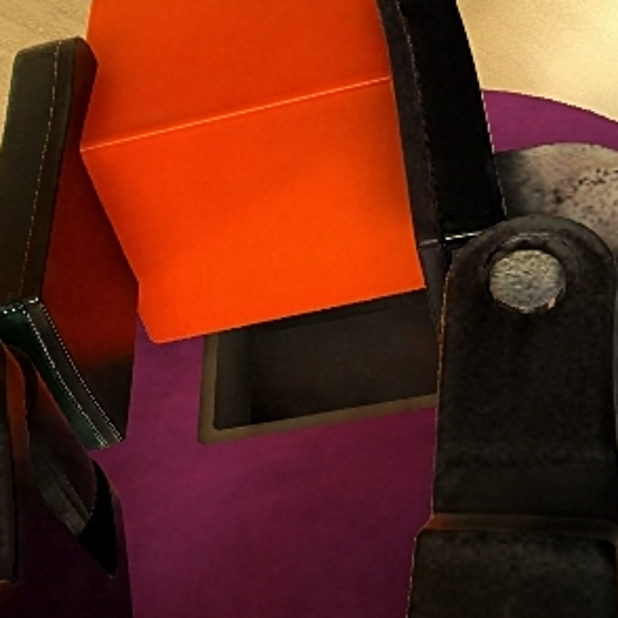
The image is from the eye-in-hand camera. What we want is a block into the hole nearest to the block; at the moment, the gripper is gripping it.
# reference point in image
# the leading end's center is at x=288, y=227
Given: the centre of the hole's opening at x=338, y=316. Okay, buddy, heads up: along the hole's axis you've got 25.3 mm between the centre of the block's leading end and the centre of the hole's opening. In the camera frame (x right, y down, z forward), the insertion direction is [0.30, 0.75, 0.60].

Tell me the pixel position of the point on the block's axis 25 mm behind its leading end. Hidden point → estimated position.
x=232, y=48
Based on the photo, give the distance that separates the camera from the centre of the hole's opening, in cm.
16.8 cm
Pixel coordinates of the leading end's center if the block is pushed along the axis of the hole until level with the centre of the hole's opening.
x=339, y=371
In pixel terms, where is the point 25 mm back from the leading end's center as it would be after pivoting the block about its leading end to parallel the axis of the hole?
x=227, y=50
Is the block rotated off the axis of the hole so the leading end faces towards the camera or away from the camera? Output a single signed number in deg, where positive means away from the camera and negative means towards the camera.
0
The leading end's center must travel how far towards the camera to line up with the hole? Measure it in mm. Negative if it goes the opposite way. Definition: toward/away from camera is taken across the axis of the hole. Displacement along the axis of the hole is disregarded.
-10.0
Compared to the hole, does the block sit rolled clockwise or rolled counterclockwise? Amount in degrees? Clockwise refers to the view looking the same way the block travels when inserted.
counterclockwise, 3°
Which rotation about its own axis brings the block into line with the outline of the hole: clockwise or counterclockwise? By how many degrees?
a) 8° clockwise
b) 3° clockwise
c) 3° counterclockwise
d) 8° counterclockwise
b
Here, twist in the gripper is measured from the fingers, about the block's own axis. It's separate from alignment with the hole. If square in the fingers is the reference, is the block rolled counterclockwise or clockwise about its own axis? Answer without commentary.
counterclockwise
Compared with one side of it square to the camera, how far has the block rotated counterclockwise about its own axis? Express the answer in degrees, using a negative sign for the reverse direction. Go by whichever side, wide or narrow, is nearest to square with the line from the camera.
-8
